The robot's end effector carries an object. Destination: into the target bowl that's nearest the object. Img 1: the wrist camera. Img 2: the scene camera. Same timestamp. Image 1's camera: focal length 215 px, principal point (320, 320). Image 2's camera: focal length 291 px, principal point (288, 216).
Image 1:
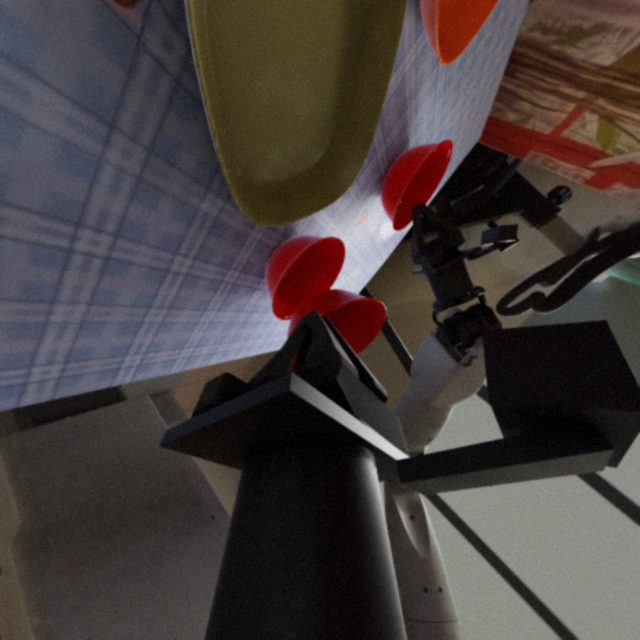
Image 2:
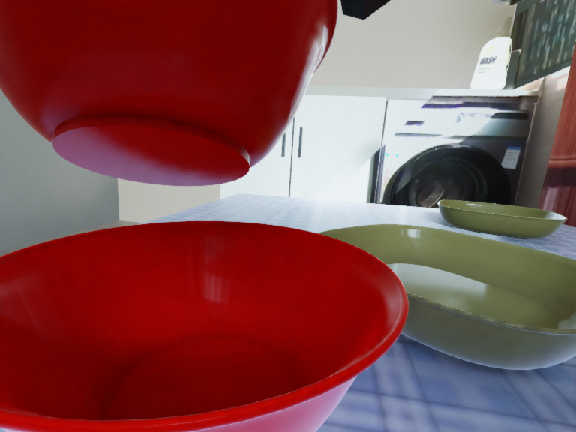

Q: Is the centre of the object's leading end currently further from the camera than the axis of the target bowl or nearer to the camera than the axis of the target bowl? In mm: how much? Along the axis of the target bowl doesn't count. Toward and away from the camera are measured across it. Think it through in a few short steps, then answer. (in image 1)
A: Image 1: leading end at (316, 310), target bowl at (311, 282)
Image 2: leading end at (162, 164), target bowl at (208, 260)
Let g be the gap along the axis, d the offset away from image 1's camera, and s the offset downward in image 1
s ≈ 19.4 mm
In image 1 it looks 22.7 mm out along the axis: 0.9 g + 0.44 d - 0.02 s = 22.7
In image 2 it looks 30.2 mm out along the axis: 0.94 g - 0.27 d + 0.19 s = 30.2
Solving: g = 27.3 mm, d = -3.3 mm
Final answer: 3.3 mm nearer

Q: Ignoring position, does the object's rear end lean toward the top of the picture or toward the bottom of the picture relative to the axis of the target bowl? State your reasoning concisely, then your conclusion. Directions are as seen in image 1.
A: Leading end at (316, 310)
10 mm back along its center line: (320, 316)
If it were straight, that would be at (323, 315)
The difference has a component of 1.6 px toward the bottom of the picture
At about 0.93 px/mm, that's 1.6 / 0.93 = 1.7 mm
Its rear end leans asin(1.7 / 10) = 10° that way, so its leading end points toward the top of the picture
Final answer: down

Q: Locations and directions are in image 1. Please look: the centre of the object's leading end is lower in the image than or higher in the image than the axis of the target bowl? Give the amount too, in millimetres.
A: 19.4 mm lower

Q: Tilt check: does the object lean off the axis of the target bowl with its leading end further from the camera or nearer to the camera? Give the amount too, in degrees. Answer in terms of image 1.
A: 17° further
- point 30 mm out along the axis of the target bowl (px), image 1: (330, 298)
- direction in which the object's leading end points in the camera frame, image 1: [-0.47, -0.69, 0.55]
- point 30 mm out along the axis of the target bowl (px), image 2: (209, 158)
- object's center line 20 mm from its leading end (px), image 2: (166, 105)
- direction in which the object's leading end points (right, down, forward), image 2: [0.01, 0.99, -0.15]
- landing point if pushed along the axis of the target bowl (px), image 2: (164, 247)
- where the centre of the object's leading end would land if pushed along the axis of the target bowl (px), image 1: (299, 295)

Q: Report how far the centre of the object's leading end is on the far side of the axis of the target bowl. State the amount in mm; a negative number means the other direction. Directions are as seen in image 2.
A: 14.8

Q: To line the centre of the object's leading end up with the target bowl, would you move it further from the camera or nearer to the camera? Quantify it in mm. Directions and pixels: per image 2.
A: 14.8 mm nearer
